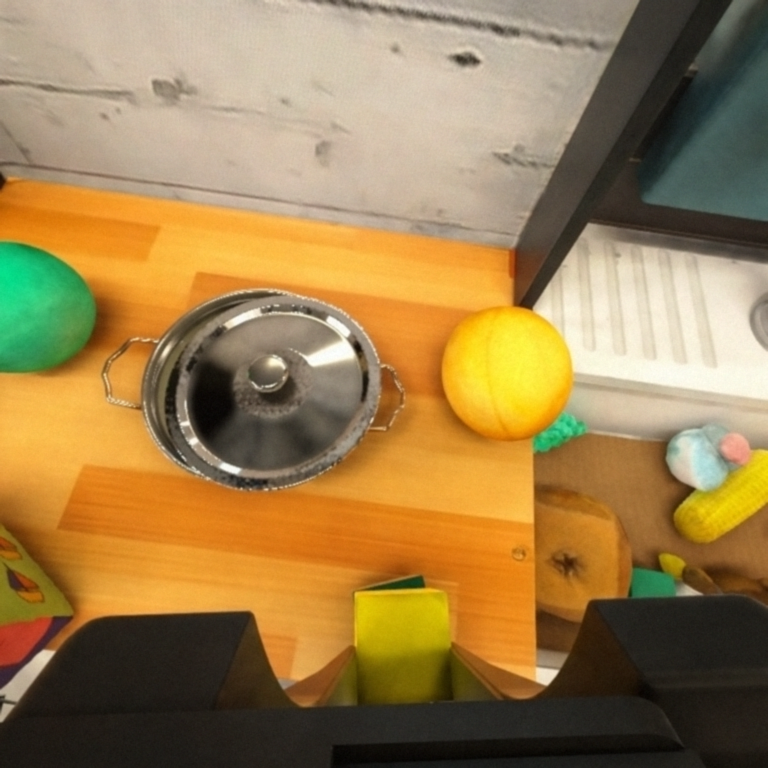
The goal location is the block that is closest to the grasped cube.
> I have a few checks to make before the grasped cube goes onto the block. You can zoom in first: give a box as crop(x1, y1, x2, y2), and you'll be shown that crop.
crop(300, 560, 490, 750)
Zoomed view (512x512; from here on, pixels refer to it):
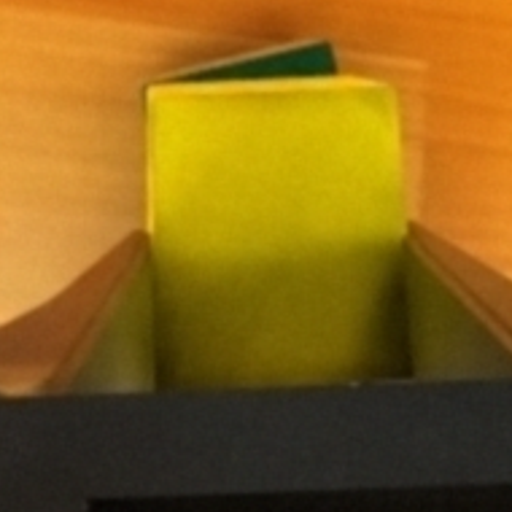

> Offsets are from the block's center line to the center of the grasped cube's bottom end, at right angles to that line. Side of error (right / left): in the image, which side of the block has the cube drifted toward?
Left

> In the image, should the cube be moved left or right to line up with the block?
Right

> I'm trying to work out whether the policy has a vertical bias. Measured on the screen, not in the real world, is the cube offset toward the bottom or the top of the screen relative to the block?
Bottom

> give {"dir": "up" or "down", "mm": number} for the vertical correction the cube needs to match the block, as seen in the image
{"dir": "up", "mm": 2.9}

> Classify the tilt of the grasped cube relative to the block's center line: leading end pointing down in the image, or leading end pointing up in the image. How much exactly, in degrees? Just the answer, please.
0°

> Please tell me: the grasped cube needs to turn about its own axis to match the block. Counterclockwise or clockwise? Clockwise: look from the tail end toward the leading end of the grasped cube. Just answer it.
counterclockwise

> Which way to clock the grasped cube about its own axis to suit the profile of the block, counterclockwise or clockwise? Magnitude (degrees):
9° counterclockwise
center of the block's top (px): (258, 171)
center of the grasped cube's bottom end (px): (256, 199)
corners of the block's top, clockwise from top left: (139, 82), (333, 39), (382, 263), (176, 315)
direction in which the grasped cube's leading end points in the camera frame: [-0.08, 0.39, 0.92]
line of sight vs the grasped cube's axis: 9°

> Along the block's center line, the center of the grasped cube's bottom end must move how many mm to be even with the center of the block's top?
Unclear when looking along the axis: roughly 0 to 17 mm. A look from the side would settle it.
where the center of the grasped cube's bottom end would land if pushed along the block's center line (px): (252, 194)
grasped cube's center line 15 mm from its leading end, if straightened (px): (267, 215)
